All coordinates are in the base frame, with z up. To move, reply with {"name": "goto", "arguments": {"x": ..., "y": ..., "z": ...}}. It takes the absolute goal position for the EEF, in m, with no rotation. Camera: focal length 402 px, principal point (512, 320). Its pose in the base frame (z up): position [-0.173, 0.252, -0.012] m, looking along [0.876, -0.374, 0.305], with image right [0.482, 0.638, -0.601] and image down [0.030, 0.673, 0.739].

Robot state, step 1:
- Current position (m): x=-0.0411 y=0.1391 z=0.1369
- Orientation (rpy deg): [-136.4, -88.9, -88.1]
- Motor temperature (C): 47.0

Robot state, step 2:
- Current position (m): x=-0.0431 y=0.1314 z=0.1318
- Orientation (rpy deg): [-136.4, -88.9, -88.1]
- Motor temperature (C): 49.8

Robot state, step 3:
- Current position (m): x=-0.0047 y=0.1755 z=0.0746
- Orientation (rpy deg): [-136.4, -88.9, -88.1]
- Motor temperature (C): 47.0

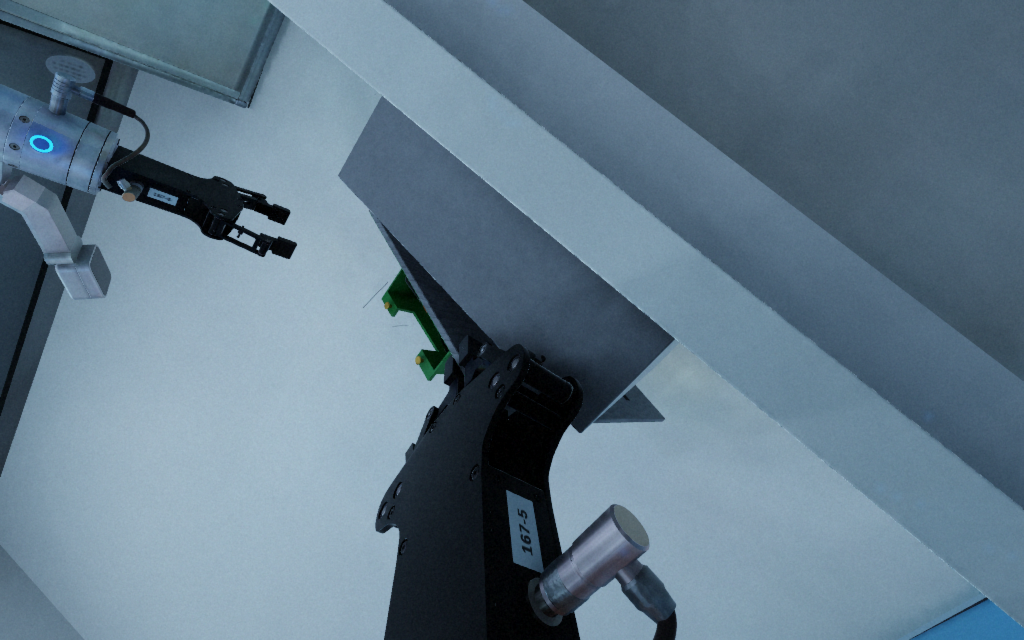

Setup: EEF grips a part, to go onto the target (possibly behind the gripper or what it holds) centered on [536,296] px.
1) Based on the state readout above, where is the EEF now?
x=-0.0047 y=0.1755 z=0.0746

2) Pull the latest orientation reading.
[-136.4, -88.9, -88.1]

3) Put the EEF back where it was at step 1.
{"name": "goto", "arguments": {"x": -0.0411, "y": 0.1391, "z": 0.1369}}

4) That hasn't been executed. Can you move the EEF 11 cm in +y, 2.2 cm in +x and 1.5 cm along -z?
{"name": "goto", "arguments": {"x": 0.0173, "y": 0.2855, "z": 0.0596}}
